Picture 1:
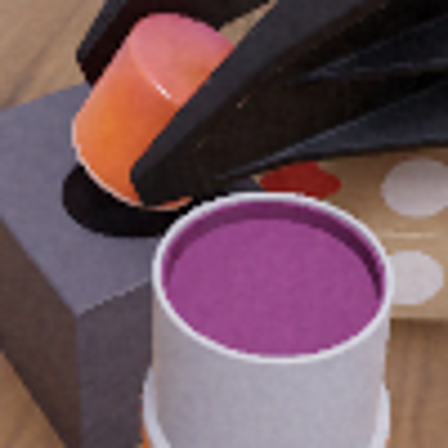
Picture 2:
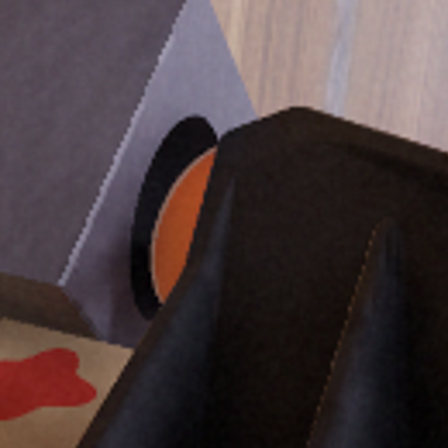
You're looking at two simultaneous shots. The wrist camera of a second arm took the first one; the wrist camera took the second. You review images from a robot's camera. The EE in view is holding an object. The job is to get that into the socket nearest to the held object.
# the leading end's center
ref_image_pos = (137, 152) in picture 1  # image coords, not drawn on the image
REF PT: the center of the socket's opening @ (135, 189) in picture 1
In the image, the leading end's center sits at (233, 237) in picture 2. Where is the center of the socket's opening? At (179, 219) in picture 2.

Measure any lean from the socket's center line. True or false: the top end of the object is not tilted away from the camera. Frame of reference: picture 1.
True

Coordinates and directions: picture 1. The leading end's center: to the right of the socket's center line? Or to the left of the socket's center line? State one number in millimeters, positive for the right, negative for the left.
0.4

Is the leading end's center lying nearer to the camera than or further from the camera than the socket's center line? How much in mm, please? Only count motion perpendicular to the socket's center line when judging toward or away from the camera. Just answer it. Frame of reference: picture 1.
further, 0.7 mm

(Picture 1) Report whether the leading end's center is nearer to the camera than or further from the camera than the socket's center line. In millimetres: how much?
further, 0.7 mm

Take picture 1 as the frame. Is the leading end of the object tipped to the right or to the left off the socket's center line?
left

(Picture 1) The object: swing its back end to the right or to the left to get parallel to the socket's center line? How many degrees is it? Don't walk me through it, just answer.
left, 27.1°

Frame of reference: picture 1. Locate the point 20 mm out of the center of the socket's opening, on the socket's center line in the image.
(133, 103)

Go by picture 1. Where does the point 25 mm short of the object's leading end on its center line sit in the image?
(198, 64)

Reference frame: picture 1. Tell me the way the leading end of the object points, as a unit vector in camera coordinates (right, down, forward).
[-0.49, 0.73, 0.48]

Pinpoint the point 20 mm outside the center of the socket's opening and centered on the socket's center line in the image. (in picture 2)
(317, 247)

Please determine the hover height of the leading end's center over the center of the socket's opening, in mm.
8.3 mm

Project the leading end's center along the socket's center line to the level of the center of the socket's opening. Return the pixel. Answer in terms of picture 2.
(178, 225)

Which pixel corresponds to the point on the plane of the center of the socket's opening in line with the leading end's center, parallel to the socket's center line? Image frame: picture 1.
(137, 186)
